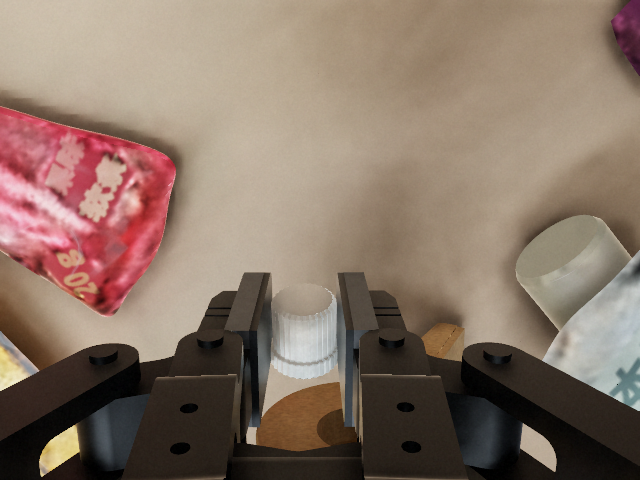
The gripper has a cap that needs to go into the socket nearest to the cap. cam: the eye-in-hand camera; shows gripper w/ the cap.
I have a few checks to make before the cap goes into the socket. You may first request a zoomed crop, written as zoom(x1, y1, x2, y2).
zoom(170, 160, 490, 480)
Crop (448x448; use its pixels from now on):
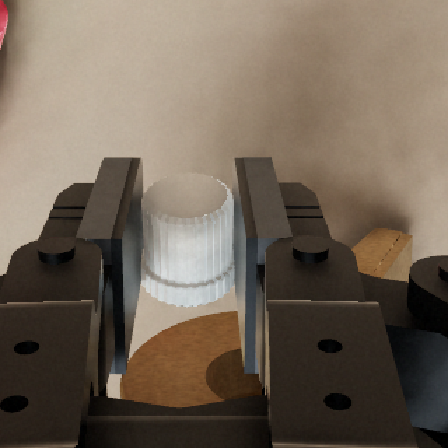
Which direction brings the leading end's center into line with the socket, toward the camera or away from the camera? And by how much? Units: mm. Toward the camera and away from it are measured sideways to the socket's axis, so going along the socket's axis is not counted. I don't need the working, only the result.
away, 3.4 mm
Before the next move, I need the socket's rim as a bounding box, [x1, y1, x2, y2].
[205, 346, 318, 408]
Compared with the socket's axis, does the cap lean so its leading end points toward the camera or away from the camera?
away
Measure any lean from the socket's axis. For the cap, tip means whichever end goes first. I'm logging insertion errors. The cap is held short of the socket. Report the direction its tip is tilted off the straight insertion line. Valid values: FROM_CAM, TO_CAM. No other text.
FROM_CAM
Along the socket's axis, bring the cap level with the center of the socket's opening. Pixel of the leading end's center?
(190, 385)
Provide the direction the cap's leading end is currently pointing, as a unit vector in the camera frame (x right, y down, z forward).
[-0.01, 0.88, 0.48]
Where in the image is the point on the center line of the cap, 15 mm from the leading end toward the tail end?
(188, 208)
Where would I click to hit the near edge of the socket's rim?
(264, 409)
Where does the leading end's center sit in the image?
(188, 276)
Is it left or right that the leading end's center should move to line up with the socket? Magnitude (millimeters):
right, 13.7 mm
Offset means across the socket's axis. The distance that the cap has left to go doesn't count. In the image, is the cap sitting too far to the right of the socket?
No
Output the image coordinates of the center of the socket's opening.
(261, 375)
